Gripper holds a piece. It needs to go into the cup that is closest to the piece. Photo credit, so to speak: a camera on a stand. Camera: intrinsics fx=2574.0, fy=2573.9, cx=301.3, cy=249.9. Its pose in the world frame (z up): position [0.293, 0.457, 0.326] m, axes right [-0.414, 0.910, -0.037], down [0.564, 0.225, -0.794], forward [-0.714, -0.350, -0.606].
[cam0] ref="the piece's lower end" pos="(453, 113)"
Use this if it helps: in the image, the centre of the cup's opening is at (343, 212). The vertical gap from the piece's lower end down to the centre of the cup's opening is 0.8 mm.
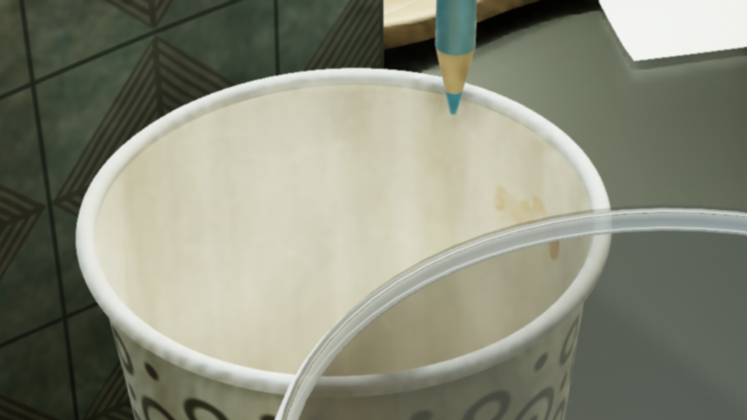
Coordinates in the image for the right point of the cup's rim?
(595, 208)
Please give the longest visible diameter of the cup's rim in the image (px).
500 px
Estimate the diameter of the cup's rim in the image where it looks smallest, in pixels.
297 px
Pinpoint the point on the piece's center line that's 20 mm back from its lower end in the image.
(456, 16)
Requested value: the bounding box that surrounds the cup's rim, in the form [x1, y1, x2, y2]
[94, 75, 594, 373]
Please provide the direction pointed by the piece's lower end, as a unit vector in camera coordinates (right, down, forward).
[0.01, 0.80, 0.60]
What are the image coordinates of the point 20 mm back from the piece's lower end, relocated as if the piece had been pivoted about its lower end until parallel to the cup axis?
(453, 16)
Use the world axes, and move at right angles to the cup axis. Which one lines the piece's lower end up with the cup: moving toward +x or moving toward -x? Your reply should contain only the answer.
+x
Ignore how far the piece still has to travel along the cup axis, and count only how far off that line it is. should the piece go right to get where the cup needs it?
no
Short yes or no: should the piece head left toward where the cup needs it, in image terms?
Yes
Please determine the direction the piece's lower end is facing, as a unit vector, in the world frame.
[0.02, -0.02, -1.00]
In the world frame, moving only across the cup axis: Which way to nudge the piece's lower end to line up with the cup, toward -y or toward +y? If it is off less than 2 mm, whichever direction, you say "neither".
-y
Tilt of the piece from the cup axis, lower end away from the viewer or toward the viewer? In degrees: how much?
0°
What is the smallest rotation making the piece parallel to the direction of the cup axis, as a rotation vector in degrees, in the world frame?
[1, 1, 0]
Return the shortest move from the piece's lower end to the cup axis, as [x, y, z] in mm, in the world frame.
[32.8, -6.7, 0.0]
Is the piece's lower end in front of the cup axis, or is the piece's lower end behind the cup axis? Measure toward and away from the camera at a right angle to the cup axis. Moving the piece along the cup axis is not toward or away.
Behind
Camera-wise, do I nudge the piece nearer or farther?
nearer
